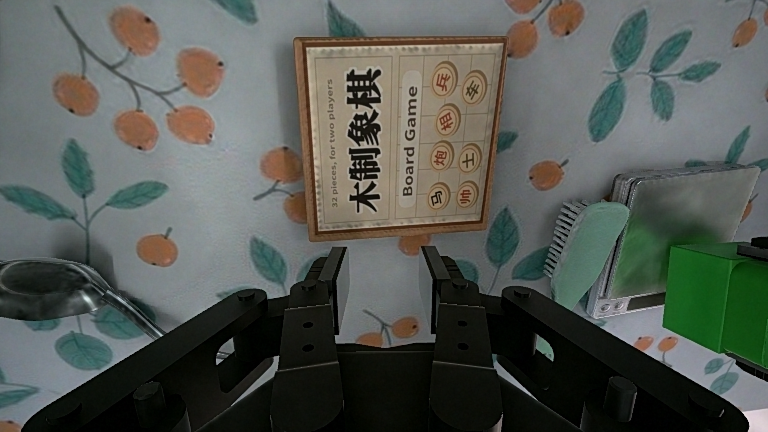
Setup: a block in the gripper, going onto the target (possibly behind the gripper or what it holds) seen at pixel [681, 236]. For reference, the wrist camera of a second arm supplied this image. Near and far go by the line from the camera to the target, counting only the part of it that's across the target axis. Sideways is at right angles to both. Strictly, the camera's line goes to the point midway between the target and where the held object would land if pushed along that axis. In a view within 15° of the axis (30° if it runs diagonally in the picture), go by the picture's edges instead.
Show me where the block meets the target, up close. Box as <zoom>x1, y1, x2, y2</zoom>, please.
<zoom>438, 102, 768, 432</zoom>
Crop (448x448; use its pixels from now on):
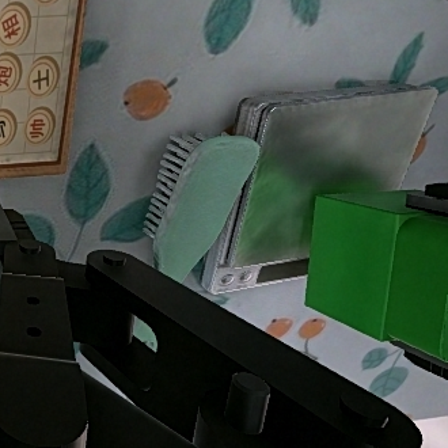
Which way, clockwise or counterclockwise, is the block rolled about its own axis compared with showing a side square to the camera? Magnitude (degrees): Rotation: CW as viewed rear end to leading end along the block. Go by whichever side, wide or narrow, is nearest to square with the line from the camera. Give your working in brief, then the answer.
Across its leading end, its midline runs from [352, 300] to [365, 191]
Square to the camera, that would run from [337, 299] to [380, 193]
So it's rolled about 19° counterclockwise
Answer: Counterclockwise, 19°
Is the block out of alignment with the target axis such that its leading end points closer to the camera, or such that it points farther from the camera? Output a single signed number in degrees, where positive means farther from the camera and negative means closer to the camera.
+7
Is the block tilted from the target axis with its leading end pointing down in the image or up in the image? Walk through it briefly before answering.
Leading end at [359, 247]
30 mm back along its center line: [424, 267]
If it were straight, that would be at [420, 281]
The difference has a component of 14.3 px up in the image
At about 2.2 px/mm, that's 14.3 / 2.2 = 6.5 mm
Its rear end leans asin(6.5 / 30) = 13° that way, so its leading end points down in the image
Answer: Down
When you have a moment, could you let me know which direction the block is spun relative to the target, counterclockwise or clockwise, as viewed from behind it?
Clockwise
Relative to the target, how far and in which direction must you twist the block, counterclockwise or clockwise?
Twist it 5° counterclockwise.
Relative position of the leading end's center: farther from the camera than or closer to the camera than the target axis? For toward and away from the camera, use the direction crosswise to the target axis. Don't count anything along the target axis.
Farther
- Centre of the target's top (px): [330, 182]
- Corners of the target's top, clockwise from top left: [268, 106], [442, 85], [381, 244], [229, 270]
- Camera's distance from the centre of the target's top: 33.8 cm
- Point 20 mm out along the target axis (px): [368, 199]
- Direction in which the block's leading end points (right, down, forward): [-0.16, -0.14, 0.98]
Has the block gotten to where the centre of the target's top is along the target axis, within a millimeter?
No
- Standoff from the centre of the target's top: 14.5 mm
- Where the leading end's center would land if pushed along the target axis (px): [333, 233]
